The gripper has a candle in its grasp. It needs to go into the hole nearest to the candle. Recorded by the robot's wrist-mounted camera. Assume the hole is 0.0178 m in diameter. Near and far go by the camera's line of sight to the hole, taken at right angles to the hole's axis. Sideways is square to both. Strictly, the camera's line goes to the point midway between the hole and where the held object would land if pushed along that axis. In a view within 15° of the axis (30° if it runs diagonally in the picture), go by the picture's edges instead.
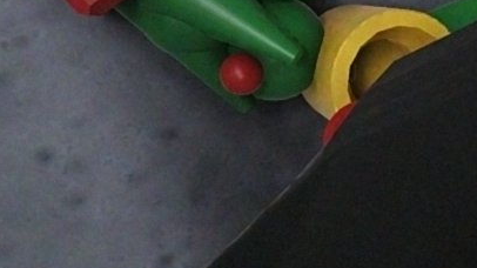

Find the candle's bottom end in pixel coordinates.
(358, 139)
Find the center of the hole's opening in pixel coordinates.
(401, 82)
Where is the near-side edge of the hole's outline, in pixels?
(354, 56)
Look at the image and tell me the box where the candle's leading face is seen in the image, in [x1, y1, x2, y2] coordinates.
[320, 100, 394, 179]
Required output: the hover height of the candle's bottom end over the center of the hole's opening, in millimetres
5
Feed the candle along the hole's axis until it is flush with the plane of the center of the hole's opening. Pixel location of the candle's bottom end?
(348, 132)
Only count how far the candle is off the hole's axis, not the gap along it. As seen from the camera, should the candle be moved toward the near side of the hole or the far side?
far
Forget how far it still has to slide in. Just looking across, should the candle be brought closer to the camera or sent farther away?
farther away
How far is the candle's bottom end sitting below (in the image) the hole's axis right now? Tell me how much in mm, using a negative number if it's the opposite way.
+11
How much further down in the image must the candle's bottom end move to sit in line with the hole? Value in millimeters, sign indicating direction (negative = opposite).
-11
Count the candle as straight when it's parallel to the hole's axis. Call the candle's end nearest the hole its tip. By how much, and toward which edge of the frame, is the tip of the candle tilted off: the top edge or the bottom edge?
5.9° toward the bottom edge
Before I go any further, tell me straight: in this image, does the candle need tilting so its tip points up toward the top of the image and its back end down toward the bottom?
Yes
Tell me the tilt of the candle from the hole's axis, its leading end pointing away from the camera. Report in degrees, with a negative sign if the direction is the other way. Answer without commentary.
-0.2
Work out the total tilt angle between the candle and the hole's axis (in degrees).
5.9
